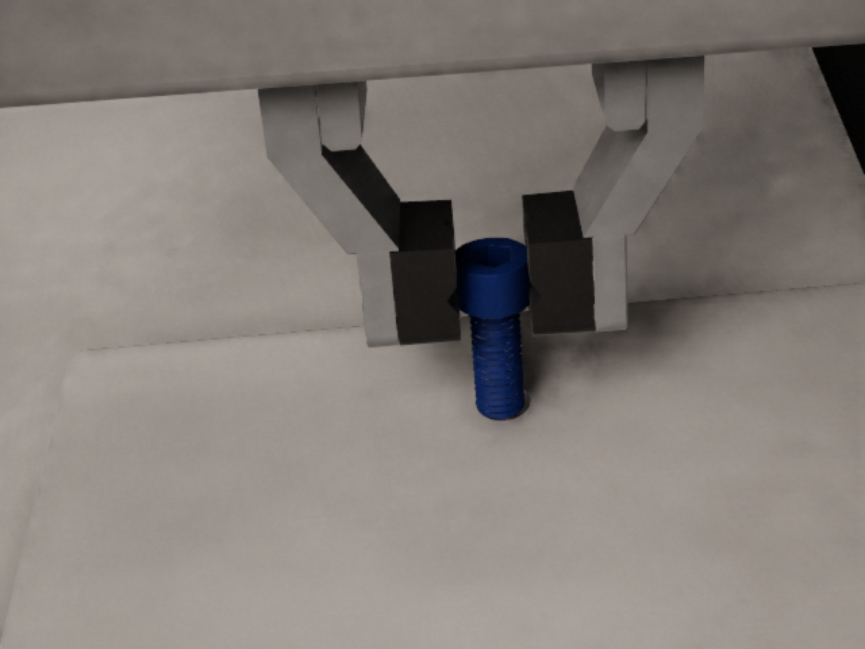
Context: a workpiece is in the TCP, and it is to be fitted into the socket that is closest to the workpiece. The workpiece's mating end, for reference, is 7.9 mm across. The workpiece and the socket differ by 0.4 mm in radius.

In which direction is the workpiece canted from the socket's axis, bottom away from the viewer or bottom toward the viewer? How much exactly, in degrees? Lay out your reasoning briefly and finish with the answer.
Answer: If it were straight, the workpiece would be seen about 47° from end-on
It's seen about 56° from end-on
Its rear end leans 56 - 47 = 9° away from the viewer, so its bottom points toward the viewer
Answer: Toward, 9 deg

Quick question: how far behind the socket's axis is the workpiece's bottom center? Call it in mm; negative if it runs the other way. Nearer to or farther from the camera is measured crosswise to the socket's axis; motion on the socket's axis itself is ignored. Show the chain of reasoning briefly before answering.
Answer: Bottom at x=500, y=404, socket at x=503, y=401
Gap along the axis ≈ 1.5 mm
Pushed straight in, it lands at x=501, y=411
Its miss has a component of 10.3 px toward the viewer
Scale that way ≈ 4.18 px/mm
Offset = 10.3 / 4.18 = 2.5 mm
Answer: -2.5
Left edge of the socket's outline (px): x=476, y=403
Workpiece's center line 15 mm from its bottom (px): x=495, y=326
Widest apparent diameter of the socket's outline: 53 px
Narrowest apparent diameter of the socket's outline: 36 px
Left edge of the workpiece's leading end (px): x=476, y=406
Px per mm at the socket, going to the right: 6.1
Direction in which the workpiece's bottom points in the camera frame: [0.07, 0.85, 0.51]
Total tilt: 9 deg
